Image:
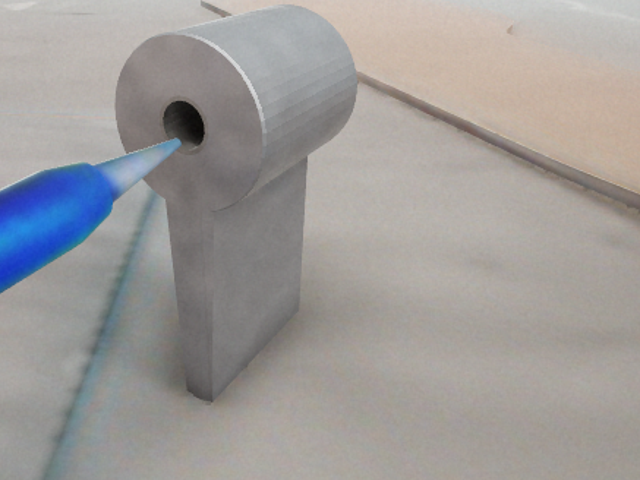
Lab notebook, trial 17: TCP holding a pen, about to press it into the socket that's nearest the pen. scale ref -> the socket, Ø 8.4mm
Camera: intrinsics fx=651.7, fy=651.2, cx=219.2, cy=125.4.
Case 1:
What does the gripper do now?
Swing the pen's back end 3° up in the image and 7° toward the camera, pivoting on its leading end. Shift the pen 2.1 mm up in the image. Then push it straight in.
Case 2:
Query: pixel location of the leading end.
(177,142)
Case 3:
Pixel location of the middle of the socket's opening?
(183,125)
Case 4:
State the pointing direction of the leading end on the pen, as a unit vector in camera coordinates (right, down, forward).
[0.62, -0.35, 0.71]
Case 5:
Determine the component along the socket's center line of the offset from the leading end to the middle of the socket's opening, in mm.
2.0
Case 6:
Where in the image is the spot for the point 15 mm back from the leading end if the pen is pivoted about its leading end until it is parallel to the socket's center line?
(113,173)
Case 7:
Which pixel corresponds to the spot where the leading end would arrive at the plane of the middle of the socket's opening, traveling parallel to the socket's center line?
(185,139)
